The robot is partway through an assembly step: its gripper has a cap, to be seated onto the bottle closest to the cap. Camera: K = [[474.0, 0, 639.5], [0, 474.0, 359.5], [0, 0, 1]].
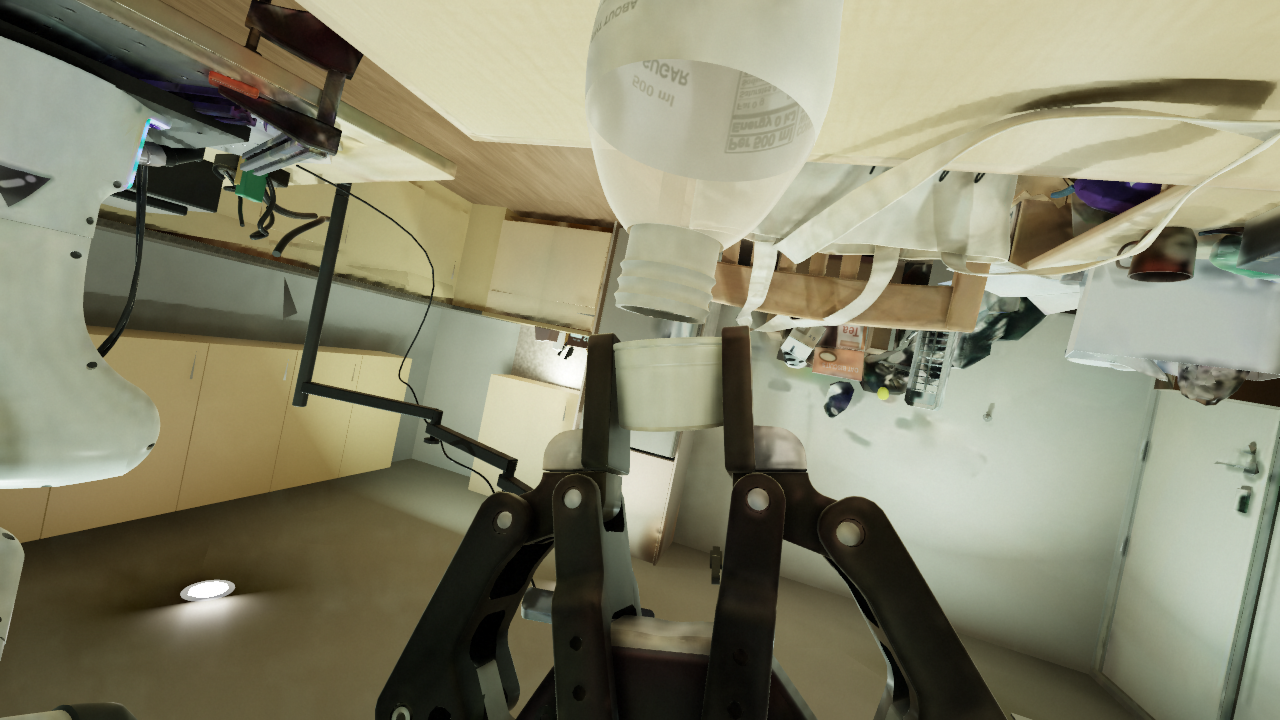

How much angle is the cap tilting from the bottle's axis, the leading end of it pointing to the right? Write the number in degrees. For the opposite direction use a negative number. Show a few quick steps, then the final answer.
Leading end at (670, 341)
20 mm back along its center line: (673, 413)
If it were straight, that would be at (655, 411)
The difference has a component of 17.8 px to the right
At about 3.58 px/mm, that's 17.8 / 3.58 = 5.0 mm
Its tail end leans asin(5.0 / 20) = 14° that way, so its leading end points to the left
So: -14
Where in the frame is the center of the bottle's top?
(659, 314)
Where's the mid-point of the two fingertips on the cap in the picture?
(672, 340)
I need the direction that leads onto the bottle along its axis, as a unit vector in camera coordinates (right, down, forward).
[0.20, -0.98, 0.00]
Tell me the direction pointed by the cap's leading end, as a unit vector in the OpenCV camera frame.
[-0.05, -1.00, 0.03]
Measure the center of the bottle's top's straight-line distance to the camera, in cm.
13.1 cm
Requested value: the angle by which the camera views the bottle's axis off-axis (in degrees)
84°
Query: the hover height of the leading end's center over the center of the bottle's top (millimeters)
6.6 mm
